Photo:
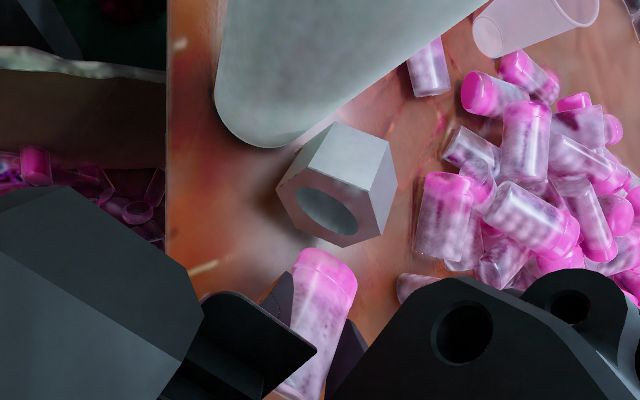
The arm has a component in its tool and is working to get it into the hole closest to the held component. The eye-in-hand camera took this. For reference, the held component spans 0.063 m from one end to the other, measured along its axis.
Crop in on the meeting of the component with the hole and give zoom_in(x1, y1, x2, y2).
zoom_in(200, 110, 490, 400)
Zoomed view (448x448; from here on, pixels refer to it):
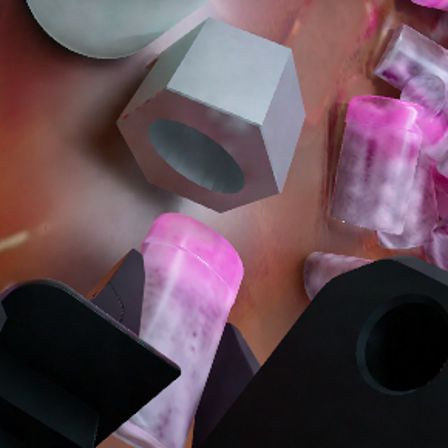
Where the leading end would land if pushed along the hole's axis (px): (220, 196)
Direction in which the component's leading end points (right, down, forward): [0.35, -0.65, 0.67]

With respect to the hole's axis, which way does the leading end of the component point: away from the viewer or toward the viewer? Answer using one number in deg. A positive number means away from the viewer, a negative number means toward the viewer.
4

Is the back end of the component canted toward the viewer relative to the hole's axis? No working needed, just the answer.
Yes
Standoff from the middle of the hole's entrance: 19.3 mm

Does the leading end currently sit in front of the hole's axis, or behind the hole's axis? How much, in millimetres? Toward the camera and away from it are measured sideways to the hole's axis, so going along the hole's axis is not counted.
Behind, 15.9 mm

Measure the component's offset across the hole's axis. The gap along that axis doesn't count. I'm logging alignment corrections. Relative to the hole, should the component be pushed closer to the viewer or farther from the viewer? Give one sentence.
It should be pushed closer to the viewer.
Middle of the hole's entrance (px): (196, 158)
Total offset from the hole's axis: 20.8 mm
